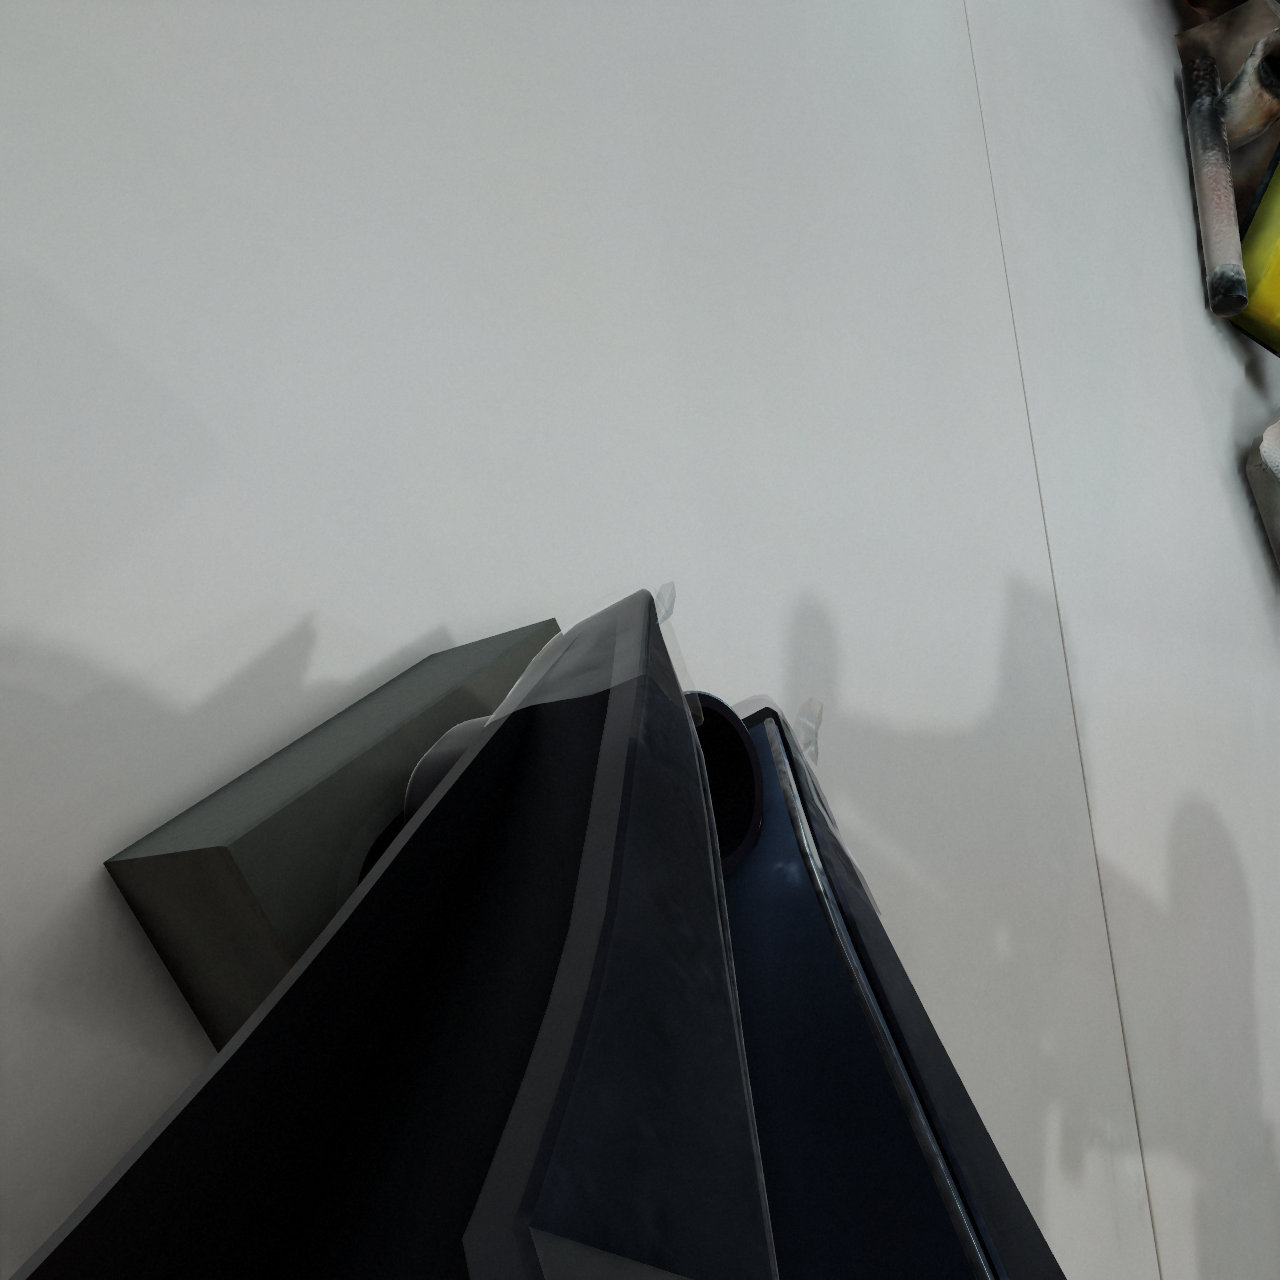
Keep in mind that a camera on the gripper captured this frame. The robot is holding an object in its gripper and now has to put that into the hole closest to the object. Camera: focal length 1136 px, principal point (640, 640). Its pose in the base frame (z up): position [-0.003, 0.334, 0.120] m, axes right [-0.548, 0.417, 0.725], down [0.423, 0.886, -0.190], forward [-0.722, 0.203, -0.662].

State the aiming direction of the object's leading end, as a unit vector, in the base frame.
[0.00, -0.01, -1.00]

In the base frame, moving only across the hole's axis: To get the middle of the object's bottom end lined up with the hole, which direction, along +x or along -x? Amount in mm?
+x, 3.0 mm

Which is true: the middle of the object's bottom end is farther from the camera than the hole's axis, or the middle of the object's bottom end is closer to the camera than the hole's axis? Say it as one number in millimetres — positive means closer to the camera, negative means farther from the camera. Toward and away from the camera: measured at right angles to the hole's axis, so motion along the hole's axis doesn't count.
0.8

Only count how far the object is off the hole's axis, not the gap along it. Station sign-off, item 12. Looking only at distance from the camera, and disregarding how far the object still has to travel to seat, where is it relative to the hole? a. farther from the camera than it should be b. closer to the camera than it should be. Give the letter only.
b

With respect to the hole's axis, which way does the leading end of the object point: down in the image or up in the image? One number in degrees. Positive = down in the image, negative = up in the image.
0

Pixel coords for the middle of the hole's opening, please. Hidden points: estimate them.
(437, 891)

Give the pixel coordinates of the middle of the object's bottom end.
(467, 806)

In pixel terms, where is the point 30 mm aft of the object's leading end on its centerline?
(703, 774)

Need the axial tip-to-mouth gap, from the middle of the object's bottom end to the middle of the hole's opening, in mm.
6.8 mm

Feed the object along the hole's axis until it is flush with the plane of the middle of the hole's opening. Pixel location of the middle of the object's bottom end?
(425, 812)
